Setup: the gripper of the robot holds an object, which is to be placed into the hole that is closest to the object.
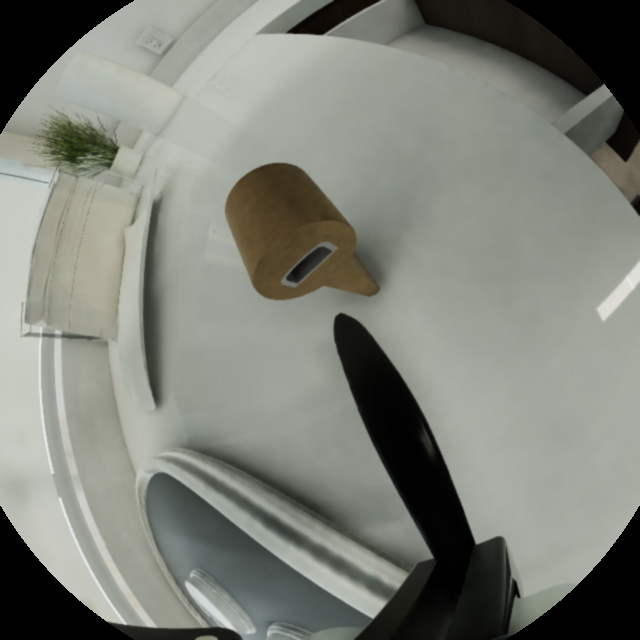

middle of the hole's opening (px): (307, 265)
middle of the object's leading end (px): (338, 314)
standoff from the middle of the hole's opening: 11.8 mm
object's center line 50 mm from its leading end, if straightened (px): (437, 493)
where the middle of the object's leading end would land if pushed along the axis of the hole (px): (317, 278)
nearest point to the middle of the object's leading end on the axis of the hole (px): (331, 304)
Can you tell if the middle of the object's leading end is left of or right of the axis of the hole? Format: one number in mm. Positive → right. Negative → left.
0.4
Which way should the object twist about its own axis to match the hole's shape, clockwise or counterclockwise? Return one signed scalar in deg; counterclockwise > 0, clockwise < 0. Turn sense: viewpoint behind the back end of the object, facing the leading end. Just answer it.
17
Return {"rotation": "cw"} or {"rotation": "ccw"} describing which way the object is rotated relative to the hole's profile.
{"rotation": "cw"}
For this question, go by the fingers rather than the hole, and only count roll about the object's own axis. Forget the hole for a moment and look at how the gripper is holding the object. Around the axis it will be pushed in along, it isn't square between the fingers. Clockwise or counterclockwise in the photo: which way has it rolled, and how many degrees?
clockwise, 13 degrees
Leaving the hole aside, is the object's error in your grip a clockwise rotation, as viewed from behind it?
Yes
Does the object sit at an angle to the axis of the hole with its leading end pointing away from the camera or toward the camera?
away
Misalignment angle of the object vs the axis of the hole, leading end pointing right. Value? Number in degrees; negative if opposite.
1
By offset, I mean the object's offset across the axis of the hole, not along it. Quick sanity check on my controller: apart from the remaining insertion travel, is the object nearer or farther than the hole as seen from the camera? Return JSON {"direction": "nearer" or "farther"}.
{"direction": "farther"}
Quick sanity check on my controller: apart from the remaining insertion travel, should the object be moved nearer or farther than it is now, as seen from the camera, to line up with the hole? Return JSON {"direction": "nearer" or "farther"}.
{"direction": "nearer"}
